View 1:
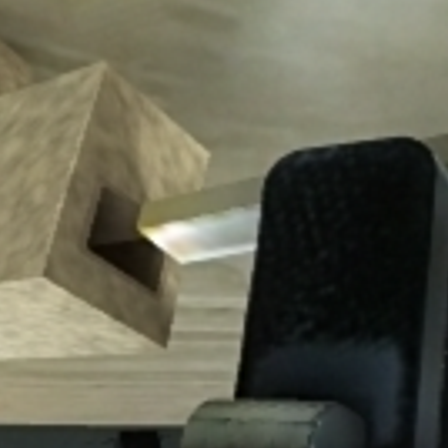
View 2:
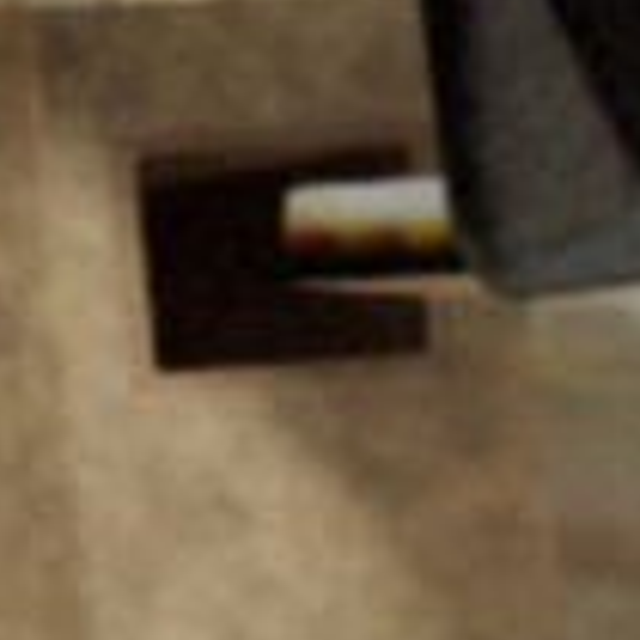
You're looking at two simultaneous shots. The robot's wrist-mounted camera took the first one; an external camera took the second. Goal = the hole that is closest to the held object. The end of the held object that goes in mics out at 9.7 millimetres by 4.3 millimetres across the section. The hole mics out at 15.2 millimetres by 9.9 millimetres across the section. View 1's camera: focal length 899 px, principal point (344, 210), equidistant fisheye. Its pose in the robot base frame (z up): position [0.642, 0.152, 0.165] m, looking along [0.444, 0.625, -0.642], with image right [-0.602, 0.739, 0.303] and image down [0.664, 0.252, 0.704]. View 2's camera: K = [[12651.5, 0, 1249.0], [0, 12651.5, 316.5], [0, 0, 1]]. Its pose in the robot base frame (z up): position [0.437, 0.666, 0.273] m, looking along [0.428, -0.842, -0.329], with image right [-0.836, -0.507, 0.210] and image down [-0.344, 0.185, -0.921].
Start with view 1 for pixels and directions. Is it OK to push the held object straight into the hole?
No. Tilt the held object's tail end 2 deg toward the bottom of the picture and 3 deg toward the viewer, pivoting on its leading end. Roll it 6 deg anticlockwise, as seen from its tail end. Then slide it straight in.

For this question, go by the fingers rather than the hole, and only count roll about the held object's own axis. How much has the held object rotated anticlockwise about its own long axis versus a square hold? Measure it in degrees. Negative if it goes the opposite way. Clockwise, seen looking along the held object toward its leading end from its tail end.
-10

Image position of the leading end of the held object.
(159, 234)

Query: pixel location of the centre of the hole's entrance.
(130, 240)

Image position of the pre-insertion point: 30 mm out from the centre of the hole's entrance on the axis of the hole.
(309, 212)

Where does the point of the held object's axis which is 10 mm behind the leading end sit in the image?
(218, 222)

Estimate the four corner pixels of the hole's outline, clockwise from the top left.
(103, 184), (170, 233), (156, 294), (85, 248)

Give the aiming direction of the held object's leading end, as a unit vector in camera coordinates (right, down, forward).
[-0.88, 0.18, 0.43]

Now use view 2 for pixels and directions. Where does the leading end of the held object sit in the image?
(359, 242)

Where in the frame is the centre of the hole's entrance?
(282, 254)

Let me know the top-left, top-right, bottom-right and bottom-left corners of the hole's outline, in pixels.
(132, 154), (408, 137), (431, 353), (155, 374)

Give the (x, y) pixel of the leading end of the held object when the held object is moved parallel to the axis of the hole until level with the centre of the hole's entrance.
(285, 255)

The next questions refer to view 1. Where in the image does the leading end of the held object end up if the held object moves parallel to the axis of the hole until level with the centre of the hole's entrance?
(129, 239)
